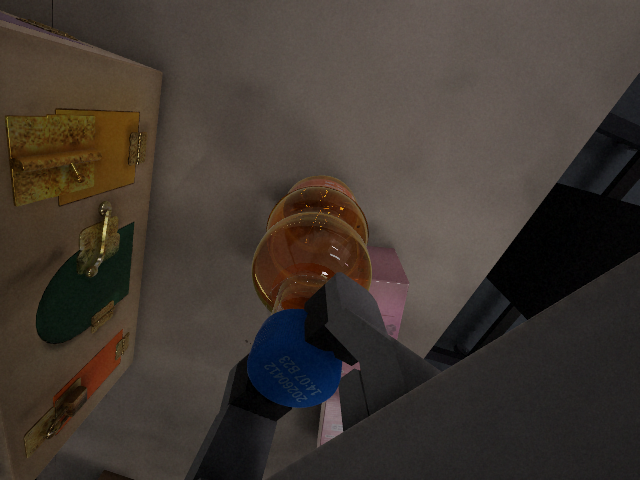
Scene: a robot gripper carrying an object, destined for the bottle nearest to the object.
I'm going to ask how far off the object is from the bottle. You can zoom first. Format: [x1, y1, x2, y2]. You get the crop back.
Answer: [210, 200, 400, 390]
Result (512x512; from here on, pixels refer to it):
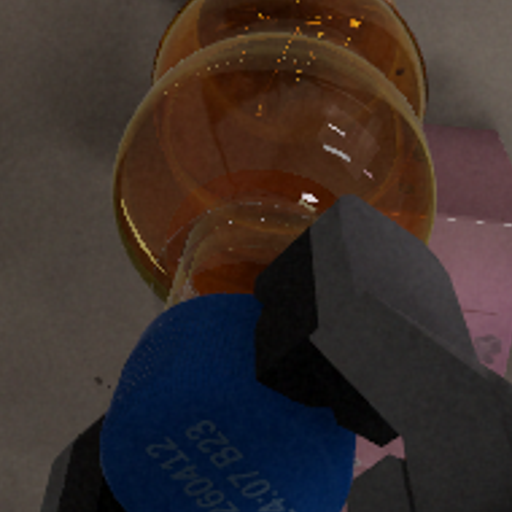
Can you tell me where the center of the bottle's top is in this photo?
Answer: (256, 311)
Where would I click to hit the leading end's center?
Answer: (243, 382)
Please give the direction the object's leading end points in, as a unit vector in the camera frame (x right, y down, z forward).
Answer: [0.11, -0.39, 0.91]
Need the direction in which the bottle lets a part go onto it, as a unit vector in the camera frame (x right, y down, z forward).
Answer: [0.05, -0.40, 0.92]
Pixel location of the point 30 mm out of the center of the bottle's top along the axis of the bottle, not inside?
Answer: (229, 492)
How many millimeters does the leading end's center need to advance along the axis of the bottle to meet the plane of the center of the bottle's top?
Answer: 15.9 mm
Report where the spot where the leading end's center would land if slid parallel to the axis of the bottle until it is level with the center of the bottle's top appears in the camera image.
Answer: (256, 300)
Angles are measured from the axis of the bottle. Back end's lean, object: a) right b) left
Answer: b
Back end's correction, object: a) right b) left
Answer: a
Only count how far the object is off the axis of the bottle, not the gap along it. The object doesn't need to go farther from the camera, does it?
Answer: Yes, it does.
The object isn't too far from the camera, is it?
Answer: No, it isn't.
